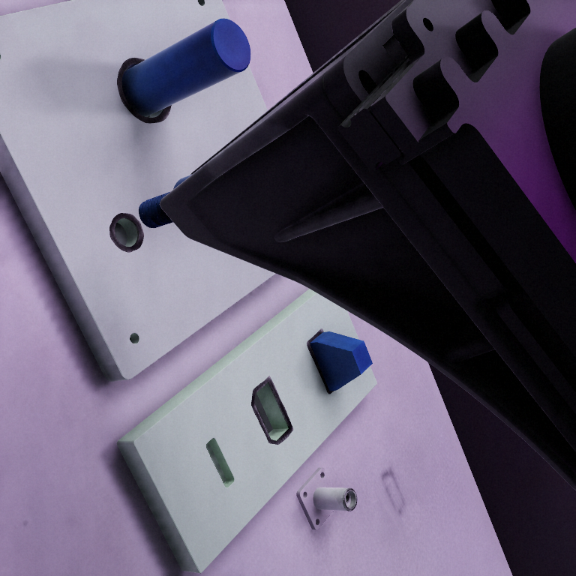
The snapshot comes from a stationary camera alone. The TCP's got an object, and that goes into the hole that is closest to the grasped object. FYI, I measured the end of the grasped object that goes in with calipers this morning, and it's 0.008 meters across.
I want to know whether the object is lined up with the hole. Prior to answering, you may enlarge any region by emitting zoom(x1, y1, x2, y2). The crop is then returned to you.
zoom(30, 160, 180, 310)
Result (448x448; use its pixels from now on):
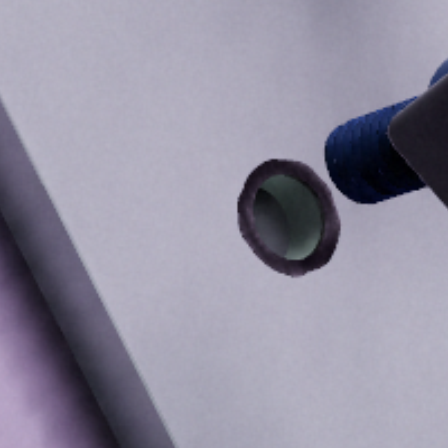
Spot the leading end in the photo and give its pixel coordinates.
[358, 163]
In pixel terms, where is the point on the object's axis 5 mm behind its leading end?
[392, 151]
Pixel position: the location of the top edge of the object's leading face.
[344, 121]
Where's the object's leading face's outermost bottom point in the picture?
[373, 204]
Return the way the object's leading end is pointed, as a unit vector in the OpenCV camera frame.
[-0.74, 0.15, 0.65]
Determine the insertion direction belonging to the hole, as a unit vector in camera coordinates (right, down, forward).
[-0.73, 0.15, 0.66]
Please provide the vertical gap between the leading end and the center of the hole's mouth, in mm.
24 mm
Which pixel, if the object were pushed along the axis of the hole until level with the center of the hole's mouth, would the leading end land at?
[208, 213]
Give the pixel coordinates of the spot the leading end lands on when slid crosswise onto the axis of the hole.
[440, 168]
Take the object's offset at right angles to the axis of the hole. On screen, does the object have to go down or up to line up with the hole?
Down
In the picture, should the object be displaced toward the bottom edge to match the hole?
Yes
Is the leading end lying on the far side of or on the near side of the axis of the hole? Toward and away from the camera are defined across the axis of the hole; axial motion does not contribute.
Near side
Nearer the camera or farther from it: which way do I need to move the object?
Farther from it.
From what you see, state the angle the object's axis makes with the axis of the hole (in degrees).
1°
